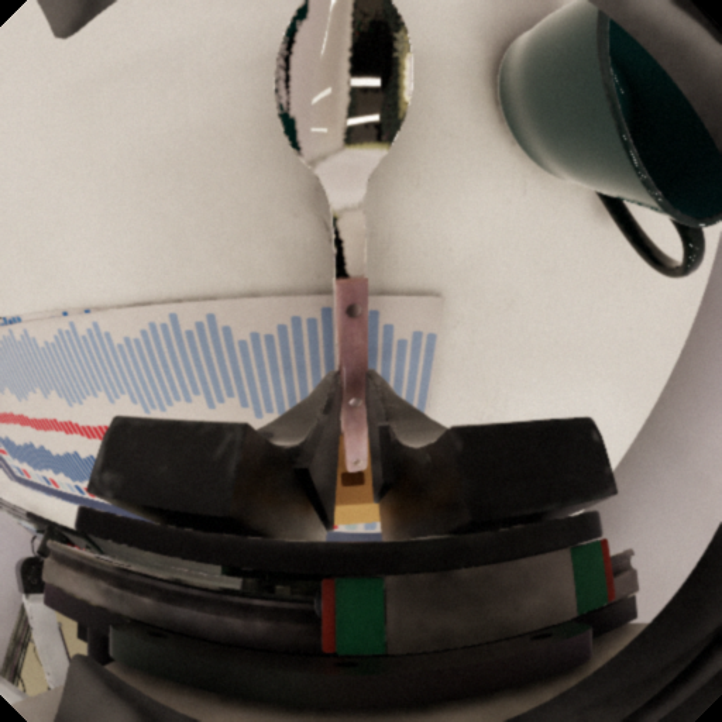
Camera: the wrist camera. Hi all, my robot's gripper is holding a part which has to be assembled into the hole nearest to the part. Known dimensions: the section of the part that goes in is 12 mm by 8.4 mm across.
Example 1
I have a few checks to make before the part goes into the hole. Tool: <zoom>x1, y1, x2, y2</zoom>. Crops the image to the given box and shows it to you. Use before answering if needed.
<zoom>300, 370, 450, 520</zoom>
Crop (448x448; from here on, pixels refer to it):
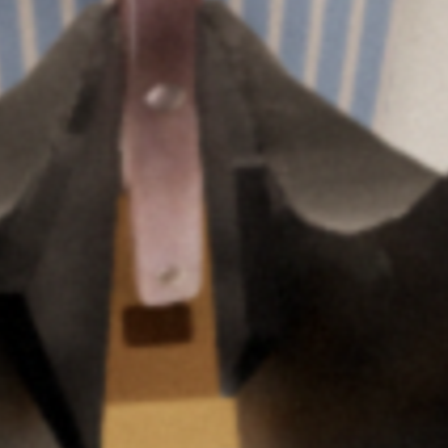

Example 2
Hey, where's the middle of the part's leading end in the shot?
(166, 292)

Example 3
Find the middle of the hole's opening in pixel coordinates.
(157, 324)

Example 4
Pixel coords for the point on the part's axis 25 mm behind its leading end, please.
(164, 211)

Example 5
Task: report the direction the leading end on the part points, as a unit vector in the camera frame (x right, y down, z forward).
[0.01, 0.79, 0.61]

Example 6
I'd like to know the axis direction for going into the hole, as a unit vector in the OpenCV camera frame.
[0.00, 0.83, 0.56]

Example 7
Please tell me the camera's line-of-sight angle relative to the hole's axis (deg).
36 degrees

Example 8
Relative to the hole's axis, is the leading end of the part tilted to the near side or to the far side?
Far side

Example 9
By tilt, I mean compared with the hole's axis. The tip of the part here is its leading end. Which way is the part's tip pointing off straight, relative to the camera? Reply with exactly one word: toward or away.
away

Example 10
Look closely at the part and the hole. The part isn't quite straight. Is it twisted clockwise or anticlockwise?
anticlockwise

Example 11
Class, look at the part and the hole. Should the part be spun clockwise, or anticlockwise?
clockwise

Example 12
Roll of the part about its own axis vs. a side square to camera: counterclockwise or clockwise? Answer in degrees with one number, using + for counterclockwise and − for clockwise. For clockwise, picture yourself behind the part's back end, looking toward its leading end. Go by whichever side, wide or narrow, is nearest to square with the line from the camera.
12
